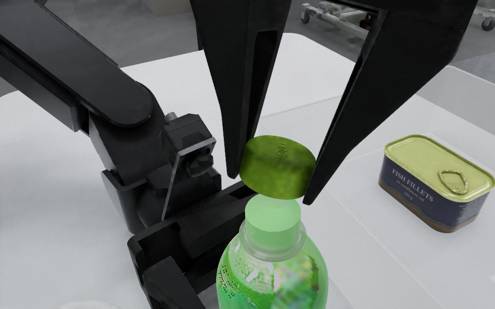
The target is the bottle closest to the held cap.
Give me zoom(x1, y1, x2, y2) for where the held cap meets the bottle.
zoom(210, 110, 350, 250)
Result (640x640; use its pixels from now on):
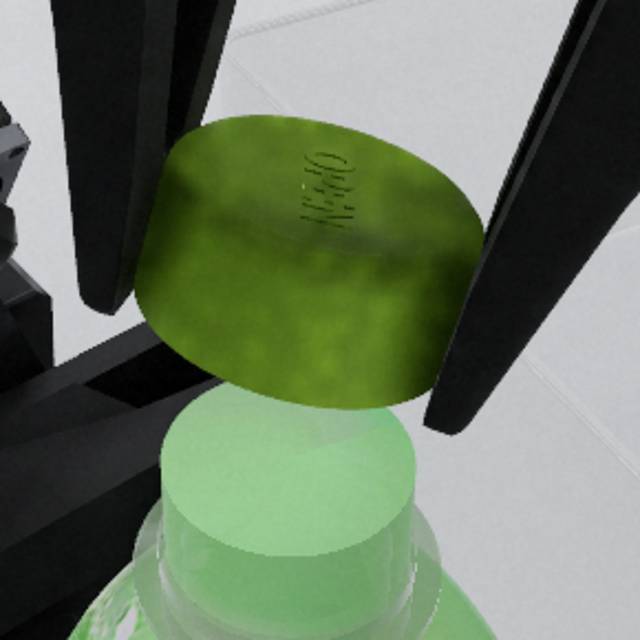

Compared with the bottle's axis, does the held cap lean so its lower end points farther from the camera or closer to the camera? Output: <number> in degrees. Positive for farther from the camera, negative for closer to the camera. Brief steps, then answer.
If it were straight, the held cap would be seen about 49° from end-on
It's seen about 60° from end-on
Its top leans 60 - 49 = 11° farther from the camera, so its lower end points closer to the camera
Answer: -11

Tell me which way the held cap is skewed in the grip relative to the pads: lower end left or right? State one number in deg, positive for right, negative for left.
+1

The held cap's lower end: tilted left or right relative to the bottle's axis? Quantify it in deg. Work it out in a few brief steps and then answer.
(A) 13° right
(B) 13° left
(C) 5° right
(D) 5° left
Lower end at (292, 312)
10 mm back along its center line: (318, 220)
If it were straight, that would be at (294, 228)
The difference has a component of 24.3 px right
At about 11.13 px/mm, that's 24.3 / 11.13 = 2.2 mm
Its top leans asin(2.2 / 10) = 13° that way, so its lower end points left
Answer: B
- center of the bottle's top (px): (288, 458)
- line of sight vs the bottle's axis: 44°
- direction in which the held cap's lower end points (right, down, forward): [-0.21, 0.87, 0.45]
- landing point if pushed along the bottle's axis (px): (288, 460)
